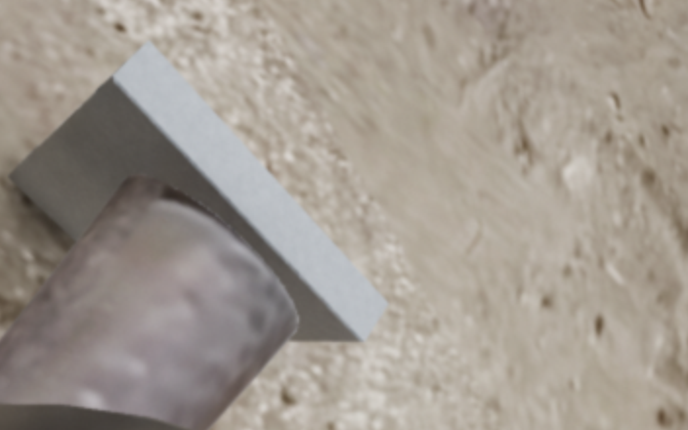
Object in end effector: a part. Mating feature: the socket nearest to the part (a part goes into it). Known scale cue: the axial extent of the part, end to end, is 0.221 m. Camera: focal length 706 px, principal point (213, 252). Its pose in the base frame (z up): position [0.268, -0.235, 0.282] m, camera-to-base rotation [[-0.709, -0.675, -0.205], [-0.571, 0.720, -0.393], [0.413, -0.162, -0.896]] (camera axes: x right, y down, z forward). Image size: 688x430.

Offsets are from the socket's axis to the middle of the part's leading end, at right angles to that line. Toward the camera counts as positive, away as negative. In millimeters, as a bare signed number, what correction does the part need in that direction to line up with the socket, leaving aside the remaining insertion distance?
-33.7
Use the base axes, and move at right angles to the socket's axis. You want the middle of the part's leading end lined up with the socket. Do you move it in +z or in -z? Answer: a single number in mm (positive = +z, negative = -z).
-32.9
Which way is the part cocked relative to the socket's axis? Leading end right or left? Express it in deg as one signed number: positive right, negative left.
1
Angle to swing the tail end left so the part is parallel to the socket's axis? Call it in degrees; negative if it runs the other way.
-1
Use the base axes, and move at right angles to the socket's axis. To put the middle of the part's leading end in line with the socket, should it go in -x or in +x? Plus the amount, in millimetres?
7.3 mm -x
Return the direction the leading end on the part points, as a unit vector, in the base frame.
[-0.01, -1.00, 0.01]
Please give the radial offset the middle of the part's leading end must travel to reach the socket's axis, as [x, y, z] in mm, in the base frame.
[-7.3, 0.0, -32.9]
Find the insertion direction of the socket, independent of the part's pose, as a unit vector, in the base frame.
[0.00, -1.00, 0.00]
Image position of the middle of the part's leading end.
(210, 254)
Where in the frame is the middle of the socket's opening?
(212, 251)
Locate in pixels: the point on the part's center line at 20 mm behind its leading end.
(161, 315)
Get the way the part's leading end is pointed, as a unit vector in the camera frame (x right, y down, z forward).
[0.58, -0.72, 0.38]
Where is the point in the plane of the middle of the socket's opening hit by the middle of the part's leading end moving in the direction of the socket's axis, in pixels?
(245, 211)
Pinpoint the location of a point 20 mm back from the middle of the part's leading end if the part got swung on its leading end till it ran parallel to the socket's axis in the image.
(162, 315)
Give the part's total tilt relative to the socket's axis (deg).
1
